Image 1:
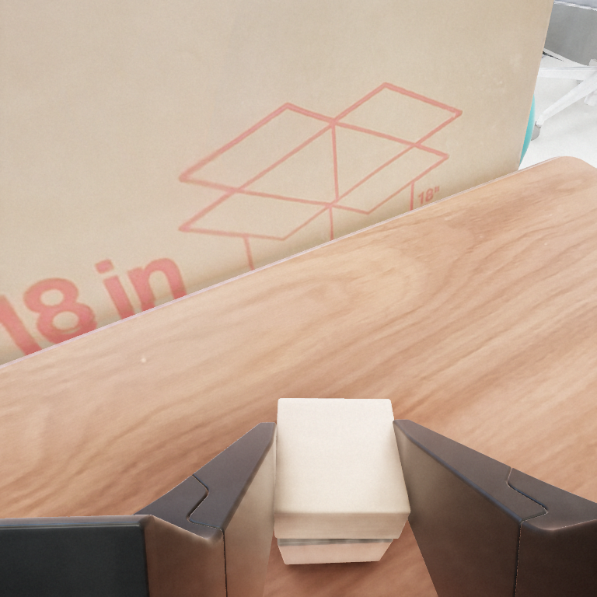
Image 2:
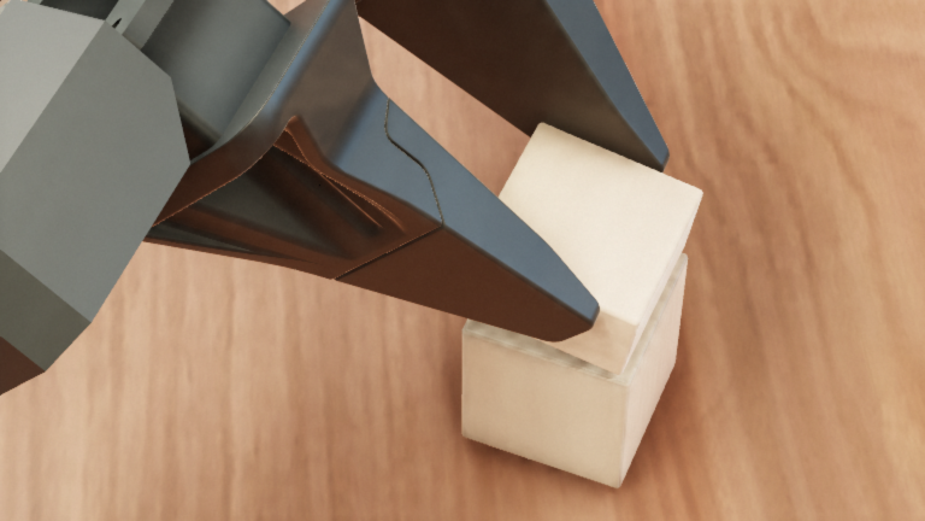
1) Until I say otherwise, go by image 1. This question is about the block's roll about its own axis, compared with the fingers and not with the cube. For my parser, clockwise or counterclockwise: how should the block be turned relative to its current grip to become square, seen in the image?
counterclockwise

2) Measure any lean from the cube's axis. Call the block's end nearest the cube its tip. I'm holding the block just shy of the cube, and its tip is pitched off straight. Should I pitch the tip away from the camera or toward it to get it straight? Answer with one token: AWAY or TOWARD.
AWAY
